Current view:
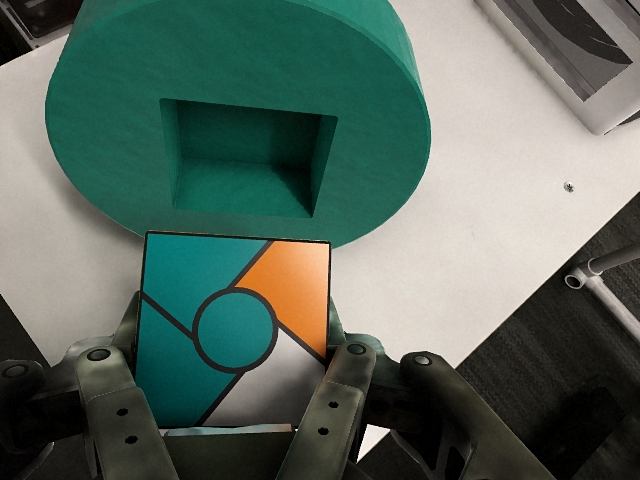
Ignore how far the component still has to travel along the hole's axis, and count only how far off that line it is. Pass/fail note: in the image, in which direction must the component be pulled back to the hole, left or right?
Right

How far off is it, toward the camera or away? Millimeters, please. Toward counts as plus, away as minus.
-4 mm

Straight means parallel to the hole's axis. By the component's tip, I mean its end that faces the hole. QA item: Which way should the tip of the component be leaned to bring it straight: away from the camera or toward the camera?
The tip should be leaned 26° away from the camera.
